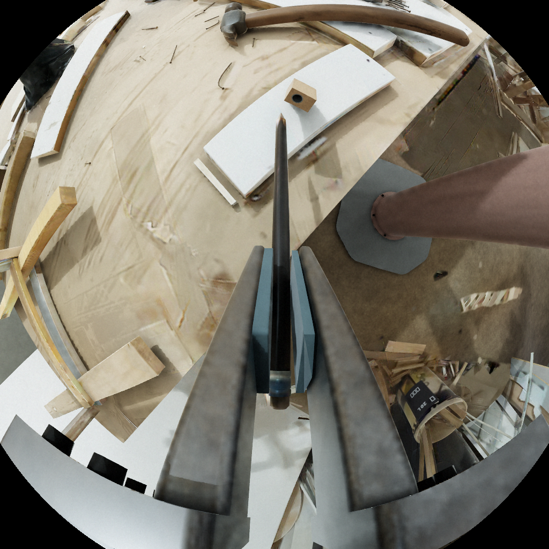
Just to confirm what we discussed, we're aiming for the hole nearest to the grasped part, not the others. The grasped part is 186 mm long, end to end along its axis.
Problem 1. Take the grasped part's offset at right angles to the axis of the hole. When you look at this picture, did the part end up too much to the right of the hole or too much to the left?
left

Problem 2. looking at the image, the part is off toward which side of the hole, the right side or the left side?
the left side

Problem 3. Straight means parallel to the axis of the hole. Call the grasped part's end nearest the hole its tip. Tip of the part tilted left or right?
Left

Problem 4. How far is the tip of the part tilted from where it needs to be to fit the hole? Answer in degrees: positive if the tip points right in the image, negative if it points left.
-6°

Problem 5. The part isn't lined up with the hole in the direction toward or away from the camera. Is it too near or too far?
Too far
